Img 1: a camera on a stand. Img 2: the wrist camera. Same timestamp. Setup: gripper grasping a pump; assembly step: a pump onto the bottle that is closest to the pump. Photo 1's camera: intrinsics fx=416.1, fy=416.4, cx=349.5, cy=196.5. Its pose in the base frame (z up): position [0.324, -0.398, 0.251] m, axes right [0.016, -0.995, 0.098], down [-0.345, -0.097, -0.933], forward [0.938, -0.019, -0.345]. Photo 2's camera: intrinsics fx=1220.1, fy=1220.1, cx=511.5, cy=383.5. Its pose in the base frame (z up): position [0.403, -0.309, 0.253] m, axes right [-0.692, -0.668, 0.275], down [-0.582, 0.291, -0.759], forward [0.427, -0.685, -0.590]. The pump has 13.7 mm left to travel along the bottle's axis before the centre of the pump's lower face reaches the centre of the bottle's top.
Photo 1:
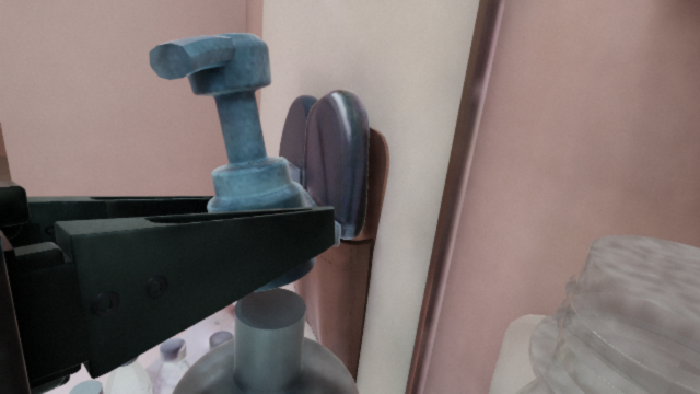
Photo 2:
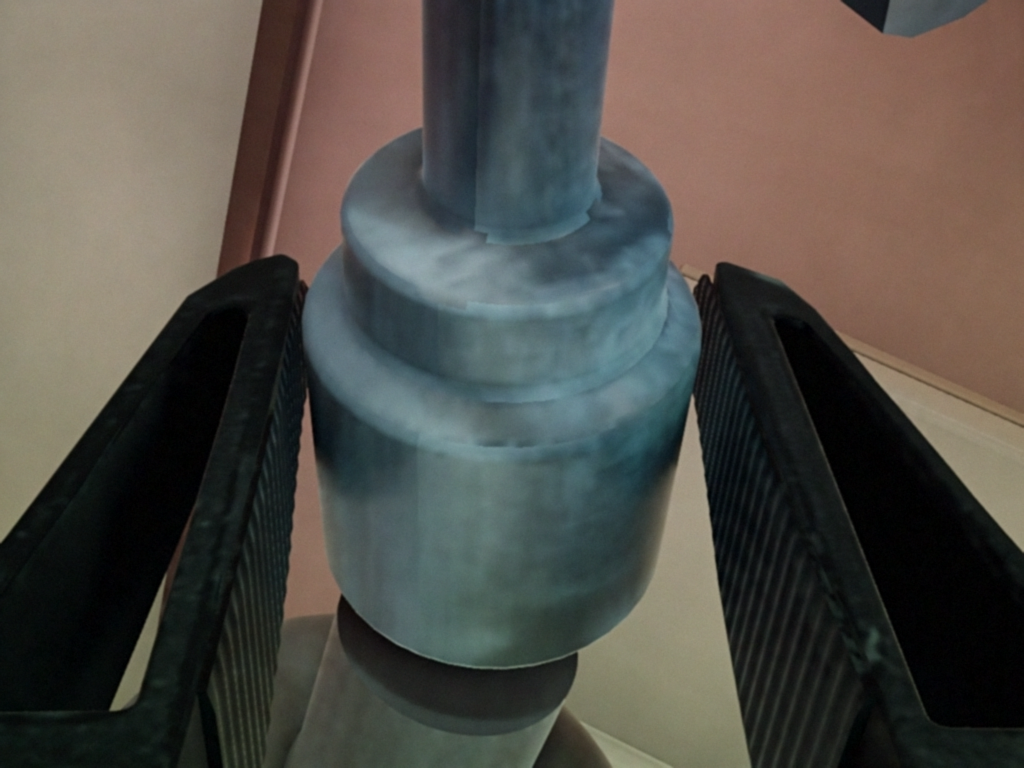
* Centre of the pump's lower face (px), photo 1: (271, 270)
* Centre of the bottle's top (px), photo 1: (270, 306)
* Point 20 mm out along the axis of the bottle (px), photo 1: (272, 254)
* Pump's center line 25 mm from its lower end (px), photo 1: (256, 197)
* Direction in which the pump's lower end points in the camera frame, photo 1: [0.14, 0.96, 0.25]
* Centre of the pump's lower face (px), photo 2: (492, 528)
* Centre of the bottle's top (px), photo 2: (460, 629)
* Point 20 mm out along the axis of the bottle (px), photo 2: (518, 480)
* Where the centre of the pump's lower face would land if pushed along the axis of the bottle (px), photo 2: (454, 628)
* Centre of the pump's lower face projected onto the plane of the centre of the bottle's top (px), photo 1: (270, 306)
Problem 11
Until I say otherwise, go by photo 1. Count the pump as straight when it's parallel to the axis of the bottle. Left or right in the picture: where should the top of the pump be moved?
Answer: Right
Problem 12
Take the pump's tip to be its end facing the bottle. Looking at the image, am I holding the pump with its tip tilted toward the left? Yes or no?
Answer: No
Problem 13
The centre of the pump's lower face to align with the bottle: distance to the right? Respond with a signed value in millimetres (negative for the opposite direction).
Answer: 0
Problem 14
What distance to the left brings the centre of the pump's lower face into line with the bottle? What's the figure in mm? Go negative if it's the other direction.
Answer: 0
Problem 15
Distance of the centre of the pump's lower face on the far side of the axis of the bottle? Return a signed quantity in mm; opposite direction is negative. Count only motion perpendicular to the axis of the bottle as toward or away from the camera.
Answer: +1
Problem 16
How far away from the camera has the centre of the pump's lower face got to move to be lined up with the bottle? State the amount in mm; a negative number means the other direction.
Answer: -1
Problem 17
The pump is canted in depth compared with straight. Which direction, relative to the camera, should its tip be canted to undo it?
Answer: Away from the camera
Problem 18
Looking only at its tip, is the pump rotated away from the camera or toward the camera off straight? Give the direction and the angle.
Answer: Toward the camera, 8°
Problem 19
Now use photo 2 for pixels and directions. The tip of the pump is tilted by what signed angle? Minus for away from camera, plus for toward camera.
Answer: -10°
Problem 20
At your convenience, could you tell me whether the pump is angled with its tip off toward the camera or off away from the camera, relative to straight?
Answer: Away
